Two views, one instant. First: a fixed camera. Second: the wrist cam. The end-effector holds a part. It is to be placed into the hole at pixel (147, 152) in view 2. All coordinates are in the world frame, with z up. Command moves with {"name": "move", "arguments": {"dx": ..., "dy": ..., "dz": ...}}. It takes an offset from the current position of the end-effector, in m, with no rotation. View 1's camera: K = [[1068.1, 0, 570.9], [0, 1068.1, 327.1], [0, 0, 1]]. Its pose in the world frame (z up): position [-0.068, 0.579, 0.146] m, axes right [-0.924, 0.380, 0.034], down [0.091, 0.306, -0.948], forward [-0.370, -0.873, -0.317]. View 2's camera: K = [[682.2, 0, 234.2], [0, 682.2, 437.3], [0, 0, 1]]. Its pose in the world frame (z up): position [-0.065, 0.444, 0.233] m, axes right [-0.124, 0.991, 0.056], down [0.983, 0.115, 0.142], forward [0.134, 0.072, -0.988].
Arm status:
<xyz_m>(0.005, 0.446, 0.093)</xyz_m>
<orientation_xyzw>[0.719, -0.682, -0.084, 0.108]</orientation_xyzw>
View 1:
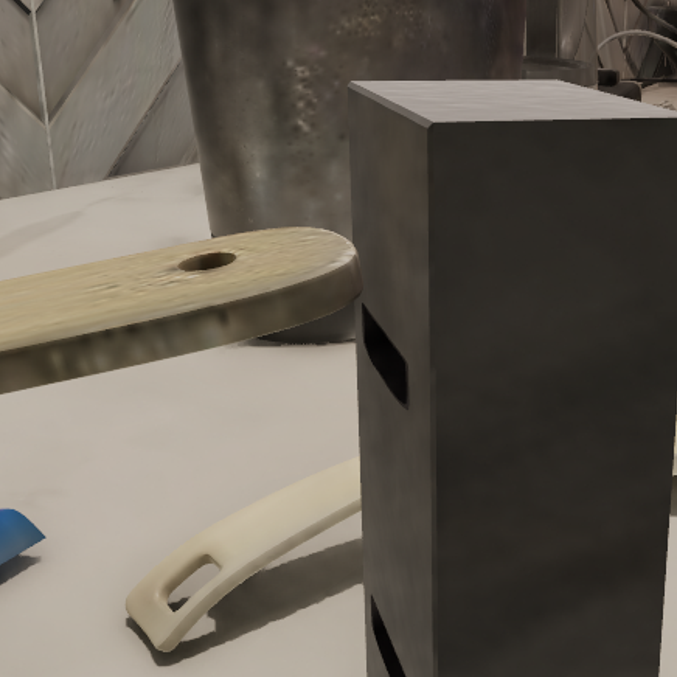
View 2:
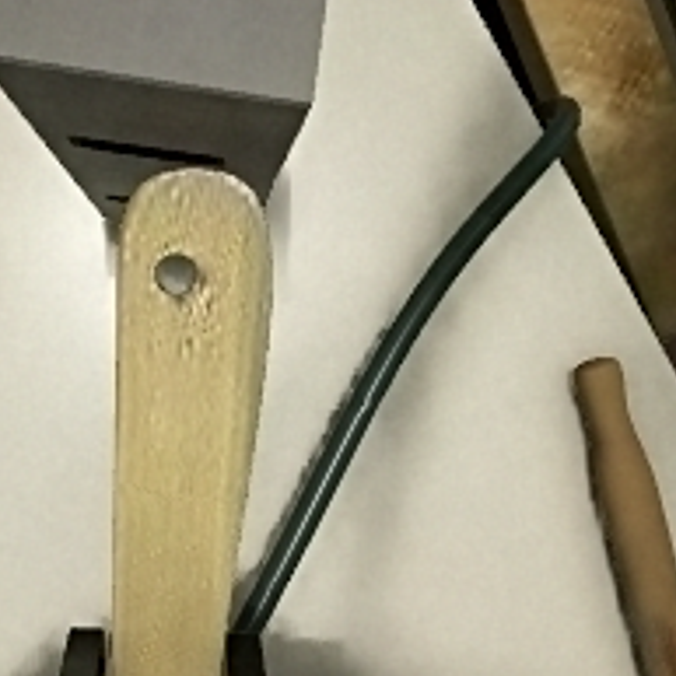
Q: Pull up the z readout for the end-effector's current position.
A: 0.093
